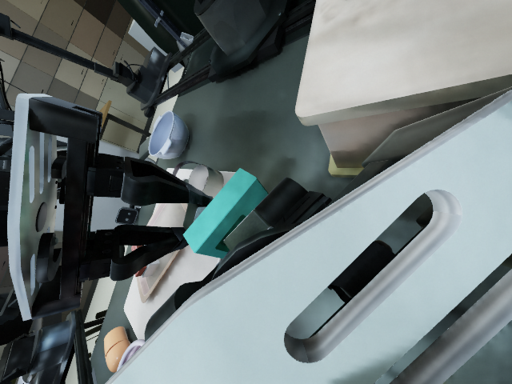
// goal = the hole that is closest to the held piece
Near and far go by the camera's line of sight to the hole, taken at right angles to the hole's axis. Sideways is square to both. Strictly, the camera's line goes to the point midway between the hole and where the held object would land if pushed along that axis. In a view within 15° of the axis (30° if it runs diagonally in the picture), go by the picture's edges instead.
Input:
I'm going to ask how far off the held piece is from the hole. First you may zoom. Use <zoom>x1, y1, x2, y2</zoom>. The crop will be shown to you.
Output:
<zoom>170, 160, 300, 290</zoom>
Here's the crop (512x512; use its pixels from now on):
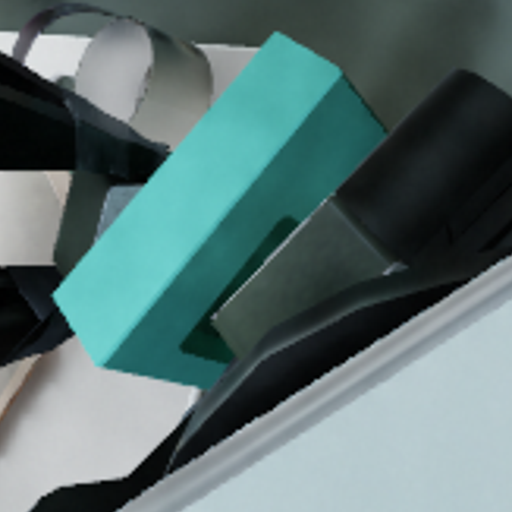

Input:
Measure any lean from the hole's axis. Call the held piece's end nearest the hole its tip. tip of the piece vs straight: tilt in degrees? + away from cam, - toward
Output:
-14°

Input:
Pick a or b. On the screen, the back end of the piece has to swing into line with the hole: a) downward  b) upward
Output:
b

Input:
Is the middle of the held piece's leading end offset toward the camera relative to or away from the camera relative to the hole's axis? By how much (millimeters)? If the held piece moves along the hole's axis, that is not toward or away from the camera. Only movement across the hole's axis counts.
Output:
toward, 17.3 mm

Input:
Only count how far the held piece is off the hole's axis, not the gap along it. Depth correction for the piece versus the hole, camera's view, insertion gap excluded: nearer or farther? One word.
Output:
farther

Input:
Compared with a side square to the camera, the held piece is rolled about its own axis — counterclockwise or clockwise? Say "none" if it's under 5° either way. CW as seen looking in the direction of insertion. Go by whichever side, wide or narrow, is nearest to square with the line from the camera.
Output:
counterclockwise

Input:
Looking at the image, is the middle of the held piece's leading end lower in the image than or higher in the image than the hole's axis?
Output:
higher

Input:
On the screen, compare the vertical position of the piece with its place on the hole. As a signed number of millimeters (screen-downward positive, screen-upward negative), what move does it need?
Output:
+10.8 mm

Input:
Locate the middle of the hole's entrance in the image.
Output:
[274, 300]

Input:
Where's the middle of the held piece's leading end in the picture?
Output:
[298, 261]

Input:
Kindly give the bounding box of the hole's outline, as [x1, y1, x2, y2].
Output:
[174, 212, 352, 375]

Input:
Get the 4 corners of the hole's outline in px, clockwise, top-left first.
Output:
[285, 212], [352, 261], [264, 375], [174, 350]

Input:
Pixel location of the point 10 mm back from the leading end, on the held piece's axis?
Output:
[326, 293]

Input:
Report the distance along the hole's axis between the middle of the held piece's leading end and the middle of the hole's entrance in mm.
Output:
8.3 mm

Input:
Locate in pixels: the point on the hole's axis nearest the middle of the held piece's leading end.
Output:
[294, 321]

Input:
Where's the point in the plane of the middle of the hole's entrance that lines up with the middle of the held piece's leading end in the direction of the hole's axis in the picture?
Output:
[277, 241]

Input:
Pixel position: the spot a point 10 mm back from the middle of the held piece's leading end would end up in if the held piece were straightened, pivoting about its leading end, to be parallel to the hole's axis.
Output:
[326, 287]

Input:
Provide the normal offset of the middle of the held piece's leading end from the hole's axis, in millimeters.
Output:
20.4 mm
